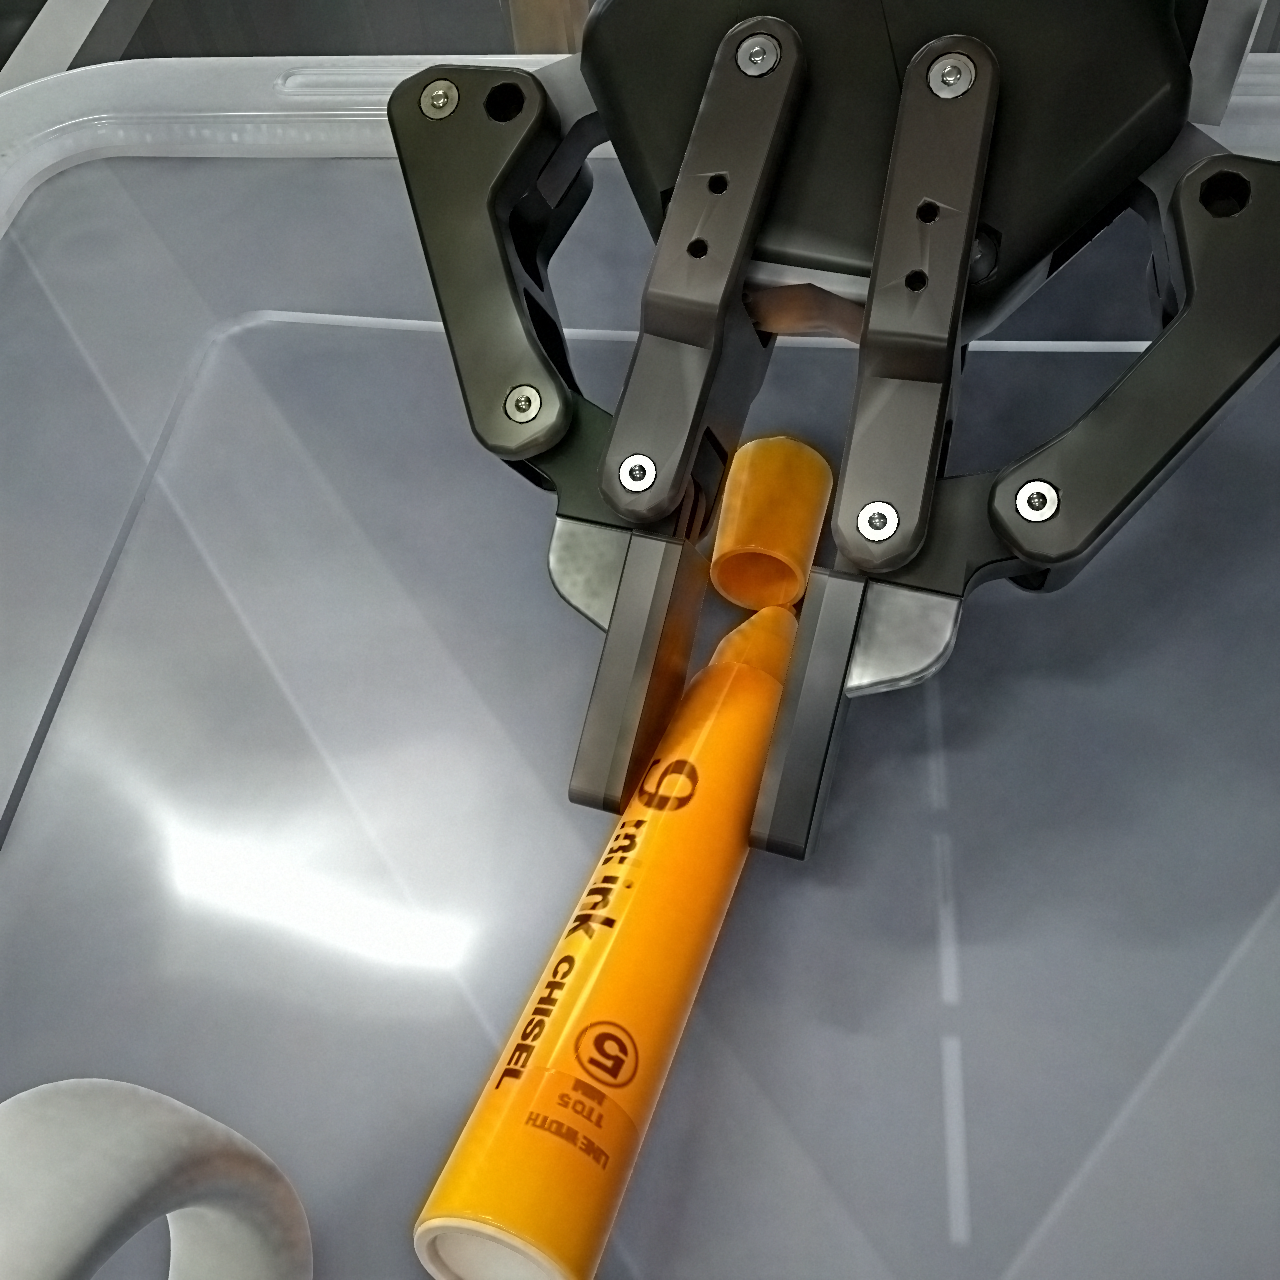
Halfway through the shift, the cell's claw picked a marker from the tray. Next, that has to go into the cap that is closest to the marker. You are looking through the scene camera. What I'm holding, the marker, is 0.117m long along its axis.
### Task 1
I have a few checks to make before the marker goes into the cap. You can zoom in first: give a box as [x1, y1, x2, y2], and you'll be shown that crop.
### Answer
[660, 480, 980, 800]
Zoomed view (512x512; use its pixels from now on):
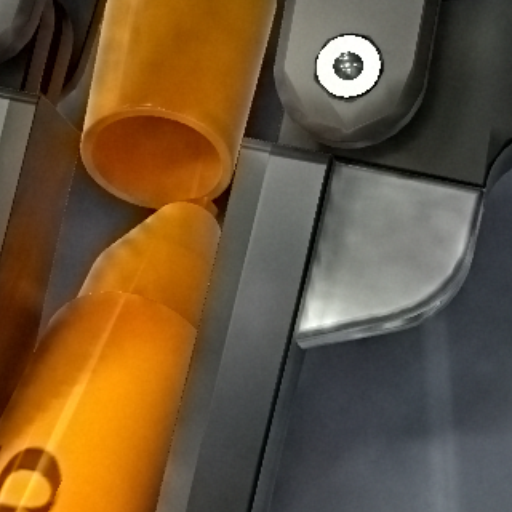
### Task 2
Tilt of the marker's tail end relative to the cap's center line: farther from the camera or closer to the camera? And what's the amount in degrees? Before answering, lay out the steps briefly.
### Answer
If it were straight, the marker would be seen about 51° from end-on
It's seen about 39° from end-on
Its tail end leans 51 - 39 = 12° closer to the camera, so its leading end points farther from the camera
Answer: closer, 12 degrees
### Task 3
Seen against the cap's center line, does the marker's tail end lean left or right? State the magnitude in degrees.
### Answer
left, 8 degrees
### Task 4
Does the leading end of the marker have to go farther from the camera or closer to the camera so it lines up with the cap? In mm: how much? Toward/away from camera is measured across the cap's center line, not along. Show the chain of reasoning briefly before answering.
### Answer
Leading end at [195, 201], cap at [156, 160]
Gap along the axis ≈ 4.2 mm
Pushed straight in, it lands at [201, 171]
Its miss has a component of 1.3 px farther from the camera
Scale that way ≈ 6.28 px/mm
Offset = 1.3 / 6.28 = 0.2 mm
Answer: closer, 0.2 mm
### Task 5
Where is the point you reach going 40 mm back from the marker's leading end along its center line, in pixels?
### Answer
[81, 463]
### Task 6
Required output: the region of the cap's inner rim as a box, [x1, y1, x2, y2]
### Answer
[90, 115, 221, 204]
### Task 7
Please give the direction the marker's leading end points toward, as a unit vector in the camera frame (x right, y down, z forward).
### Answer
[0.33, -0.59, 0.73]
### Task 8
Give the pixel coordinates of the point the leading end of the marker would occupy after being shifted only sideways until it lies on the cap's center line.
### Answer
[149, 191]
